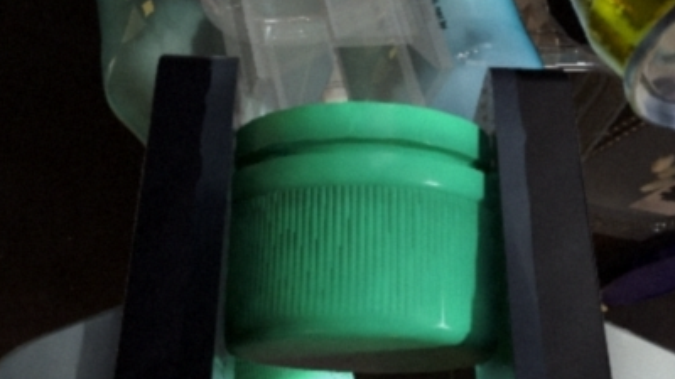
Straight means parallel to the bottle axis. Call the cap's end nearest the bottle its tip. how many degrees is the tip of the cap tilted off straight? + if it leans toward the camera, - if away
+6.8°
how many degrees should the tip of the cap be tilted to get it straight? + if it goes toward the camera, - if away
-6.8°
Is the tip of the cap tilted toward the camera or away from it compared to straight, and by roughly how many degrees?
Toward the camera, 6.8°
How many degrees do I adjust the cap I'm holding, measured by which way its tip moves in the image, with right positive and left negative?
-15.0°
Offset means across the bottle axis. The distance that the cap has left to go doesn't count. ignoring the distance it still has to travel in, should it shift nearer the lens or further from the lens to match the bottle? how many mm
nearer the lens, 3.6 mm
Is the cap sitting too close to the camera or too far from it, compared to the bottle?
Too far
